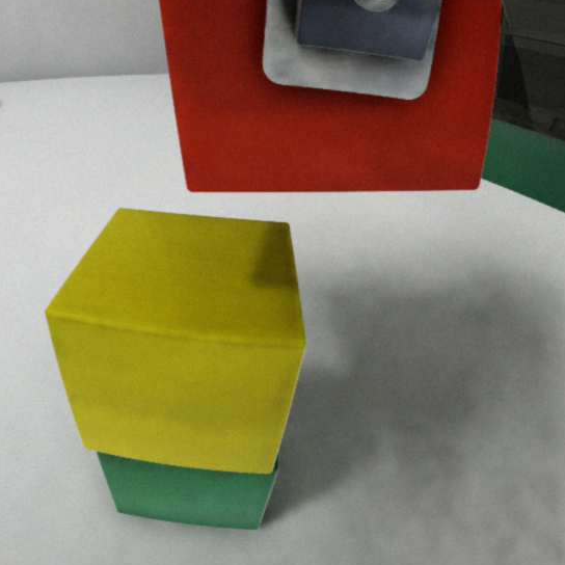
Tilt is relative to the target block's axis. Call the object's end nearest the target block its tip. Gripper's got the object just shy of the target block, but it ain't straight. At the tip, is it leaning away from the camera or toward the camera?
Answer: Away
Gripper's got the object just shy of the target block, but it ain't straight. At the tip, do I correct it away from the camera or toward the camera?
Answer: Toward
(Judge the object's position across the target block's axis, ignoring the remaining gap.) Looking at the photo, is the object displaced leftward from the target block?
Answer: No
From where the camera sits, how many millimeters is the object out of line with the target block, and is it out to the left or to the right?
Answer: 27.9 mm, to the right
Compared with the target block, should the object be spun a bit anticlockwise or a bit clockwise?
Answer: anticlockwise
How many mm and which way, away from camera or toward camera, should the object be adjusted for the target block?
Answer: 6.1 mm toward the camera.
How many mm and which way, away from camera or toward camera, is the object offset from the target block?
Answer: 6.1 mm away from the camera.
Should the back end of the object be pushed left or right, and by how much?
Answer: Right, 8°
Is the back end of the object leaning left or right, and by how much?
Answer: Left, 8°
